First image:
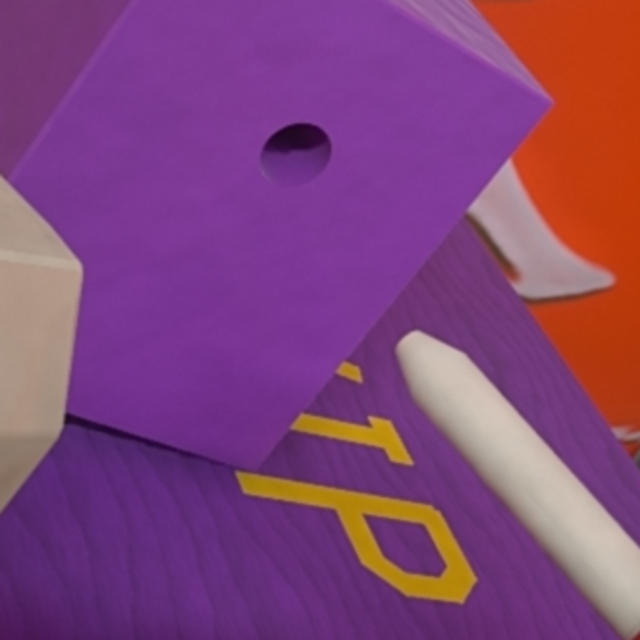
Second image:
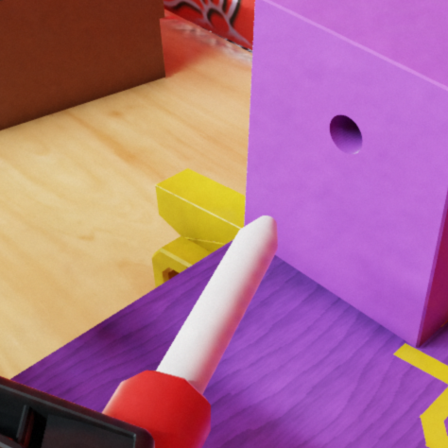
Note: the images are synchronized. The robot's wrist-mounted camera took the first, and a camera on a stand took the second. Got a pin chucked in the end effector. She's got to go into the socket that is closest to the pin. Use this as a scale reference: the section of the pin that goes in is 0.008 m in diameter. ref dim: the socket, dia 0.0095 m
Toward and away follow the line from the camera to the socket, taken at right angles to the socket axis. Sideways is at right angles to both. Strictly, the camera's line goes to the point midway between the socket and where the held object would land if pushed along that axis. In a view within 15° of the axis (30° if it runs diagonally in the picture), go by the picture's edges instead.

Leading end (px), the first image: x=406, y=340
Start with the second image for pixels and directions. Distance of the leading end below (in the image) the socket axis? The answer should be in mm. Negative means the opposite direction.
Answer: 7.2
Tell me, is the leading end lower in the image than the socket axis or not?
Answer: Yes
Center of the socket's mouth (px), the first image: x=295, y=155
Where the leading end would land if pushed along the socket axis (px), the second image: x=367, y=159
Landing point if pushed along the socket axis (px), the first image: x=320, y=194
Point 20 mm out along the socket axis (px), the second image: x=282, y=171
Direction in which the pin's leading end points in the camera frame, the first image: [-0.63, -0.70, 0.34]
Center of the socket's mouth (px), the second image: x=345, y=134
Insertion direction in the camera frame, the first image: [-0.39, -0.61, 0.69]
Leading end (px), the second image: x=268, y=222
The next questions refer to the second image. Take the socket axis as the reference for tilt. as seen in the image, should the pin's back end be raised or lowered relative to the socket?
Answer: it should be raised.
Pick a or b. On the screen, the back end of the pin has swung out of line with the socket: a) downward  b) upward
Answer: a
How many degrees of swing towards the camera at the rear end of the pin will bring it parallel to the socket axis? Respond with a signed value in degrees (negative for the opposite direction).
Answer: -16
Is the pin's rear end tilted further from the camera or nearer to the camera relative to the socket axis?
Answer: Nearer
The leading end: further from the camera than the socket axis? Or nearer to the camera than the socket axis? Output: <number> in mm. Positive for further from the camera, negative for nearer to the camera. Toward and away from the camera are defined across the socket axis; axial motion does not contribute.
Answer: -1.8
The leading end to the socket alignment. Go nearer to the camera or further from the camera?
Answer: Further
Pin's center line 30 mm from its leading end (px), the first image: x=576, y=533
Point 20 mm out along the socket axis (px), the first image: x=349, y=246
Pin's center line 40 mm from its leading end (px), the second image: x=179, y=382
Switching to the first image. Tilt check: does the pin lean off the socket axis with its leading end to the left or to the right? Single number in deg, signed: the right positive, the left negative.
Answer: -10
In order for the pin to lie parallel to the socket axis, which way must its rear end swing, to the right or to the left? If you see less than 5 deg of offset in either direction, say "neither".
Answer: Left
